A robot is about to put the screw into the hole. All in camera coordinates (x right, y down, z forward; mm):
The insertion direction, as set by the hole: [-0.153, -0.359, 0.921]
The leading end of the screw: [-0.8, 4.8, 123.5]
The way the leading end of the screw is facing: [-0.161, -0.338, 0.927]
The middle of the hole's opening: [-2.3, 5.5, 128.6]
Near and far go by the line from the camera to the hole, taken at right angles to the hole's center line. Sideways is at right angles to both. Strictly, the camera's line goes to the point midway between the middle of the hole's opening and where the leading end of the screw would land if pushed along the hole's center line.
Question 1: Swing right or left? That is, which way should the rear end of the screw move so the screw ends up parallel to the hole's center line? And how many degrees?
Left, 1°

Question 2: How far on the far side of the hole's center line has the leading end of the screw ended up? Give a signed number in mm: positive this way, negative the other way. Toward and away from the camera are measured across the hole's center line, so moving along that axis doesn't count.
-2.1

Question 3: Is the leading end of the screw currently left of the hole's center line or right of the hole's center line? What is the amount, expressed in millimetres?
Right, 1.6 mm

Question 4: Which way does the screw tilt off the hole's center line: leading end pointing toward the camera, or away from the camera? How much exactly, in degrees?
Away, 1°
